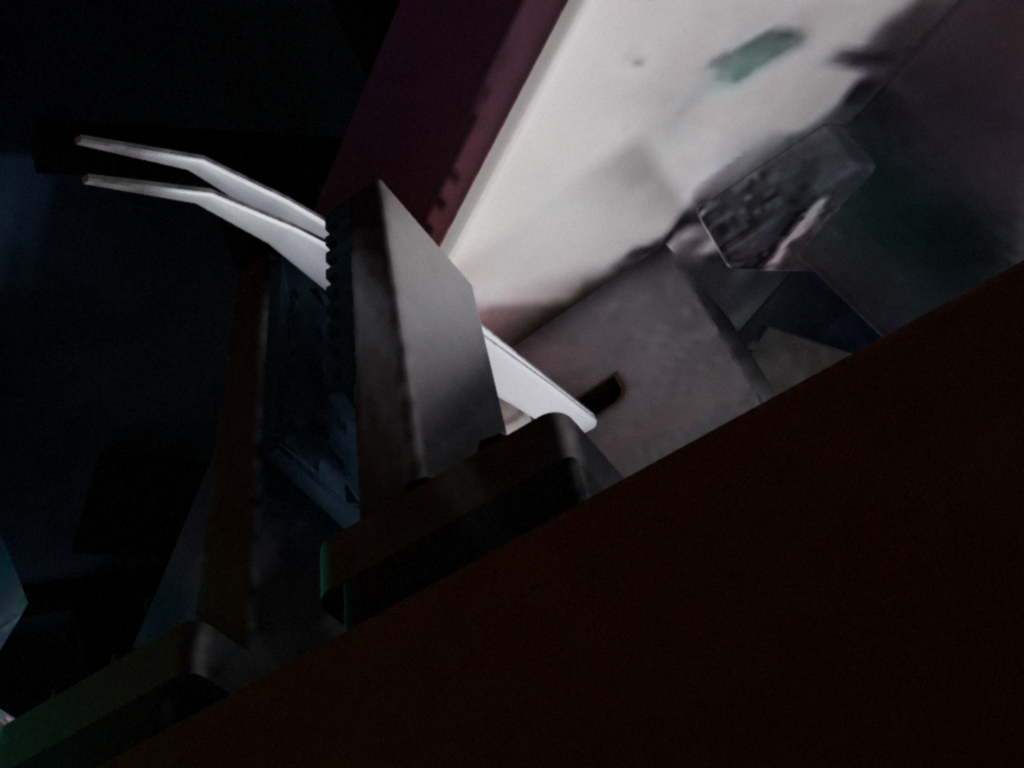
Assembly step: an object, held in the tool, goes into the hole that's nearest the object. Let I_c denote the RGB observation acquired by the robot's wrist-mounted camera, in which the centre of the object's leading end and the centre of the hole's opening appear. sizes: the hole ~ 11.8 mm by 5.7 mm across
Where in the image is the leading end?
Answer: [583, 428]

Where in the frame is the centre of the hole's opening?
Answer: [597, 399]

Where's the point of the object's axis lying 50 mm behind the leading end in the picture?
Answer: [473, 357]

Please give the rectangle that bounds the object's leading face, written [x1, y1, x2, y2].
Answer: [566, 417, 598, 439]

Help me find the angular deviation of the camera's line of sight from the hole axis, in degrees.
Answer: 29°

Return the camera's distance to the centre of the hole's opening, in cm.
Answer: 26.4 cm

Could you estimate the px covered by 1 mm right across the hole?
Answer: 4.2

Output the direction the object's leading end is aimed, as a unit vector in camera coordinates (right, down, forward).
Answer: [0.44, 0.28, 0.85]

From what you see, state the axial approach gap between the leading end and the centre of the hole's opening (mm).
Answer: 12.8 mm

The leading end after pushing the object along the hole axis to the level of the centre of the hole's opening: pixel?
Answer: [606, 444]

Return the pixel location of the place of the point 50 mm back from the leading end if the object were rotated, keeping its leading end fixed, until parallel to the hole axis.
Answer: [469, 352]

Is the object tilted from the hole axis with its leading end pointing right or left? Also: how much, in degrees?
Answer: left, 1°

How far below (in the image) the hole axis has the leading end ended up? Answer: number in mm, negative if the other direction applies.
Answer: 10.7

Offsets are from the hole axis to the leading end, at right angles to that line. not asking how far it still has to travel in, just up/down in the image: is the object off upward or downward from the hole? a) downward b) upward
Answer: a

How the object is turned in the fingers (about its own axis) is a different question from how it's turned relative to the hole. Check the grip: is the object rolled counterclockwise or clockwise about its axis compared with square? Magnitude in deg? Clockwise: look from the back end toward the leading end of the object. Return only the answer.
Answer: clockwise, 2°

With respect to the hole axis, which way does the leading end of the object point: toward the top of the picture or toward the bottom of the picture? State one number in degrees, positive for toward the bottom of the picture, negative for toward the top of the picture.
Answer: -1

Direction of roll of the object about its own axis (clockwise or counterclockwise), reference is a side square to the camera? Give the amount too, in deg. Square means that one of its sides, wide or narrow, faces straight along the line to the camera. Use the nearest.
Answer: clockwise, 33°

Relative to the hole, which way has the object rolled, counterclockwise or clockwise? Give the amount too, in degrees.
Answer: clockwise, 6°

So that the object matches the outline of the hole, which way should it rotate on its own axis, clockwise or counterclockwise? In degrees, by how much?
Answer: counterclockwise, 6°

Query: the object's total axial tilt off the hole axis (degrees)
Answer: 2°
